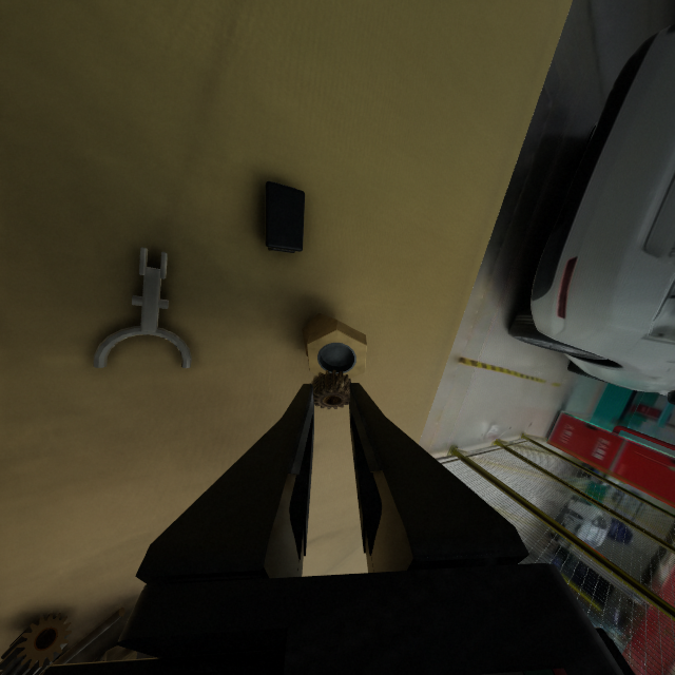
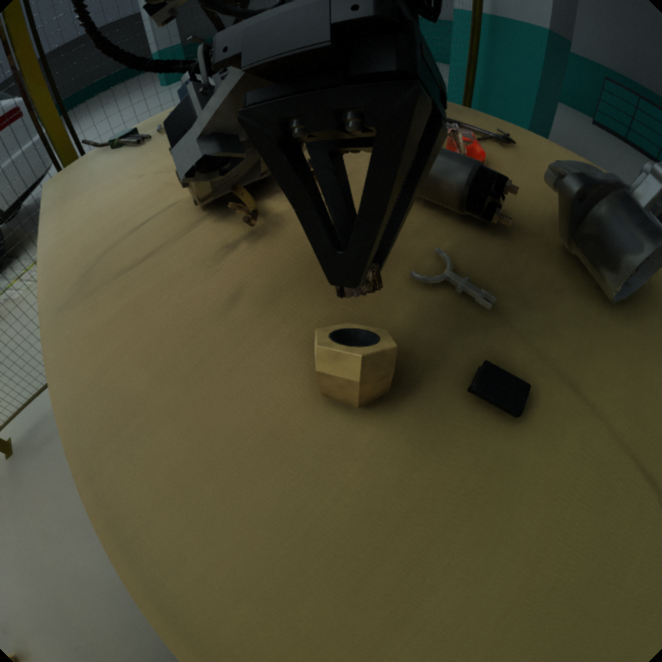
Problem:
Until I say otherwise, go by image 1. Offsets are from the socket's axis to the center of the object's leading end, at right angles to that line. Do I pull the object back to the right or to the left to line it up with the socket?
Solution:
right
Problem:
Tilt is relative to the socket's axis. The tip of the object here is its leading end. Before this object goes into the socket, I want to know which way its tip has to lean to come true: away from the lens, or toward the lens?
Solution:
Away from the lens
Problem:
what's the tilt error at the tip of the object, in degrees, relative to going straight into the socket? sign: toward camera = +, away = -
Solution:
+14°
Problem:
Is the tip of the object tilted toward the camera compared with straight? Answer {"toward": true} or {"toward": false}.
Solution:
{"toward": true}
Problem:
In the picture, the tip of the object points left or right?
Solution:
left
